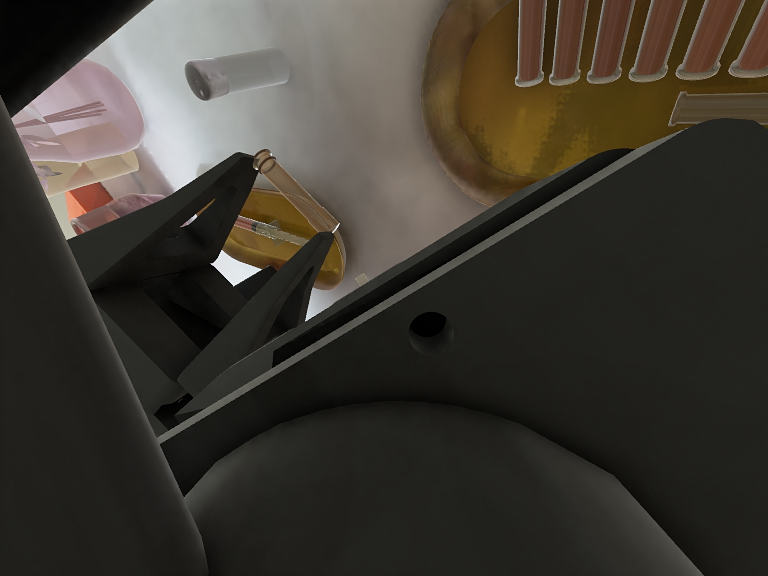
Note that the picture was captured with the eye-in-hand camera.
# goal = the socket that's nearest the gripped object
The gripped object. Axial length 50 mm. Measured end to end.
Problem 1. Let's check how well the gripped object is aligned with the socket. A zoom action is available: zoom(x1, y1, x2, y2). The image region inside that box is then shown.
zoom(260, 200, 370, 310)
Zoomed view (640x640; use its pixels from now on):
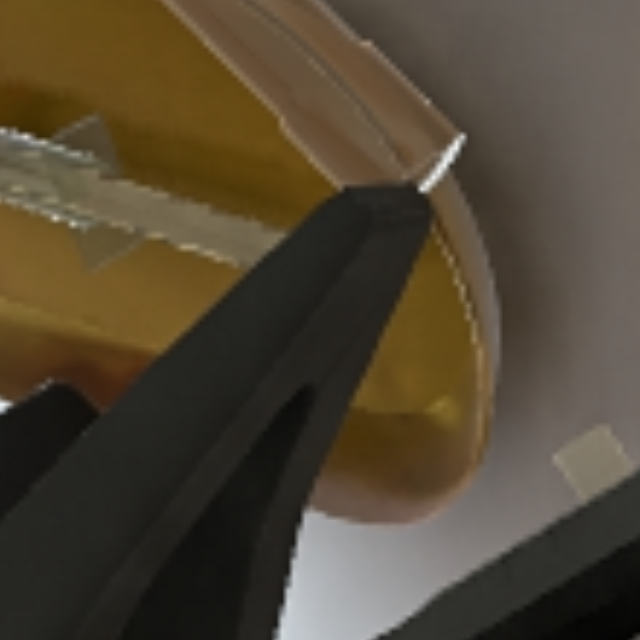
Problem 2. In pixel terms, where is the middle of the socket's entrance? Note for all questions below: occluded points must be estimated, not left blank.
(415, 177)
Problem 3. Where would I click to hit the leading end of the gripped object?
(577, 436)
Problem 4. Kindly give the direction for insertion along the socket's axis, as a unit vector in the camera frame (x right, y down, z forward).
[-0.73, -0.68, -0.02]
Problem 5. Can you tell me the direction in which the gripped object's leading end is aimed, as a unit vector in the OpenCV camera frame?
[-0.52, -0.85, -0.09]
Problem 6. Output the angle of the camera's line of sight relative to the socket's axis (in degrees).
78.2°
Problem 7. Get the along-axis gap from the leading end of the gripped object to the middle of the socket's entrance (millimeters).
22 mm
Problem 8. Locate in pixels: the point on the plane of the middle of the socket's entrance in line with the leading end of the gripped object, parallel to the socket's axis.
(338, 215)
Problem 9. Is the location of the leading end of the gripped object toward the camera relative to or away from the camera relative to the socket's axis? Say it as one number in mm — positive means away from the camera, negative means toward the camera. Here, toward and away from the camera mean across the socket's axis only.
-10
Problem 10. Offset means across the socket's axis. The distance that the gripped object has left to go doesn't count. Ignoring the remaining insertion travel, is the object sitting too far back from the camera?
No.
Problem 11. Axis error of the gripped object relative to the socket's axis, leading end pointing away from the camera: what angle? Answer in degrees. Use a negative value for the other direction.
-3.7
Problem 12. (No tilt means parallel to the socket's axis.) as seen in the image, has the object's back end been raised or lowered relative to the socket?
it's been lowered.
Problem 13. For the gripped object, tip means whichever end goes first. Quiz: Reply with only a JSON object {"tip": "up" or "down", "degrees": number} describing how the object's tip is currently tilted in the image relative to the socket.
{"tip": "up", "degrees": 15.6}
